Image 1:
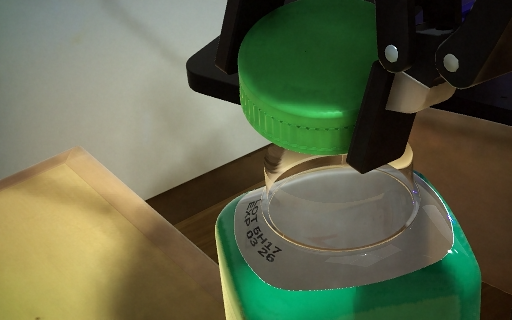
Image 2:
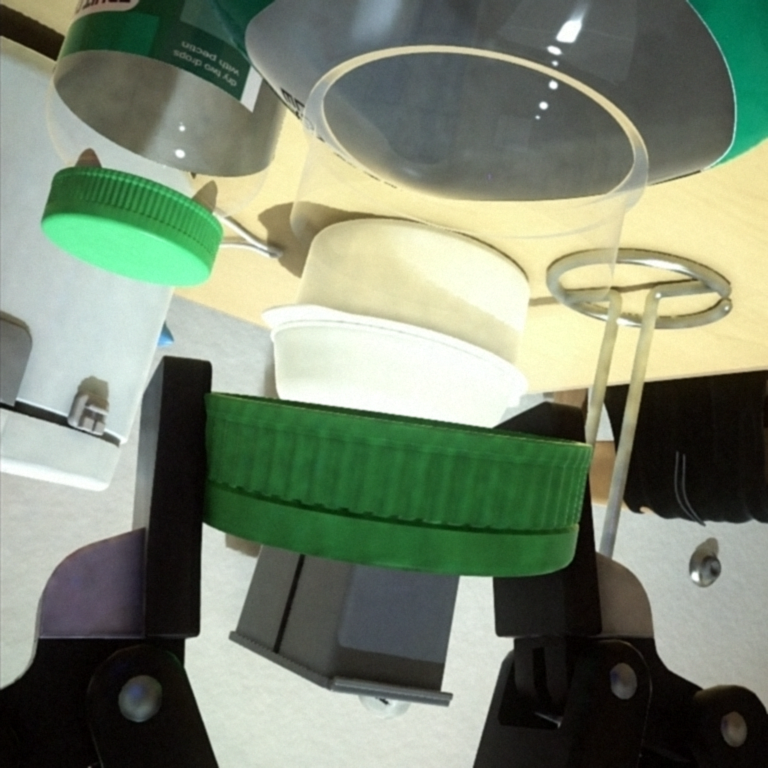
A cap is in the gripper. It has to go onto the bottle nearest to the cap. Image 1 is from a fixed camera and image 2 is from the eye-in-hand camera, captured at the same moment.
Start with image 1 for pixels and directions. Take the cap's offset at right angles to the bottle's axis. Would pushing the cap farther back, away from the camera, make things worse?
Yes
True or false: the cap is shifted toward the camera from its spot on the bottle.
False
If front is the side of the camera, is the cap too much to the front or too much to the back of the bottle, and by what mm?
Too much to the back, 1.3 mm.
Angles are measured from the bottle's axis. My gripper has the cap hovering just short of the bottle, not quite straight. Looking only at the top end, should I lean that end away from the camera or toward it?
Away from the camera.
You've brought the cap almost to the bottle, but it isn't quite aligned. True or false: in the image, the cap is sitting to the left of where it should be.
True
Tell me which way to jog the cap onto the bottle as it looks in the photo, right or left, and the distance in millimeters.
Right, 2.2 millimeters
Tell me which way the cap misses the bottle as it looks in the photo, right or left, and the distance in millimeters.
Left, 2.2 millimeters
